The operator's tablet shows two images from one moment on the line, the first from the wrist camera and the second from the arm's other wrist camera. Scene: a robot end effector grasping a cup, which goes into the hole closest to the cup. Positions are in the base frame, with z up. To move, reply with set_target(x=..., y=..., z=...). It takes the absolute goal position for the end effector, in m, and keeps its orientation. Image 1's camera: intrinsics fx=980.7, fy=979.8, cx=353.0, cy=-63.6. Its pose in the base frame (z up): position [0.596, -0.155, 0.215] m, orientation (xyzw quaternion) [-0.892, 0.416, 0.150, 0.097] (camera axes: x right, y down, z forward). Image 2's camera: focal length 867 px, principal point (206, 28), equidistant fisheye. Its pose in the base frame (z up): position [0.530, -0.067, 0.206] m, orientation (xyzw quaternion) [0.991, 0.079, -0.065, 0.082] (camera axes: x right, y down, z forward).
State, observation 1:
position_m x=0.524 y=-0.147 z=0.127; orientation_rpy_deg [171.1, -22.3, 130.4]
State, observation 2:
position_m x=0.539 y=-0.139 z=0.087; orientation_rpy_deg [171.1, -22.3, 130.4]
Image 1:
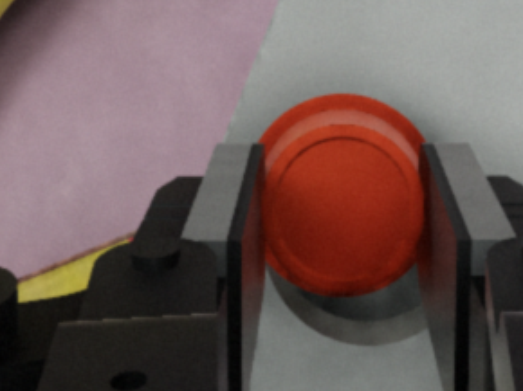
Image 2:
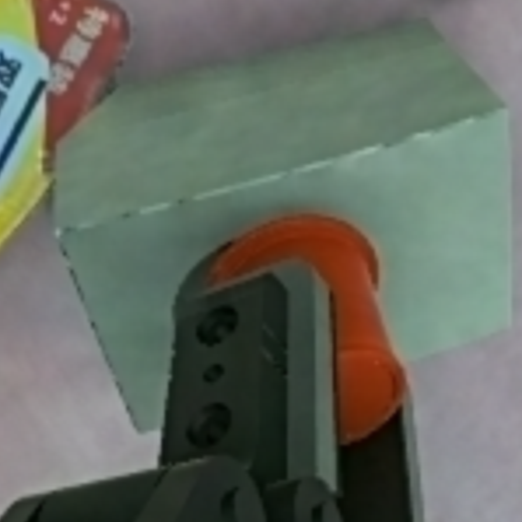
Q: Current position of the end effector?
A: x=0.539 y=-0.139 z=0.087
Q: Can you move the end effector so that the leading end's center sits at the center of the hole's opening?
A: set_target(x=0.536, y=-0.146, z=0.083)
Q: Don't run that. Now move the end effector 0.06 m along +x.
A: set_target(x=0.599, y=-0.139, z=0.087)
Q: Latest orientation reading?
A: [171.1, -22.3, 130.4]
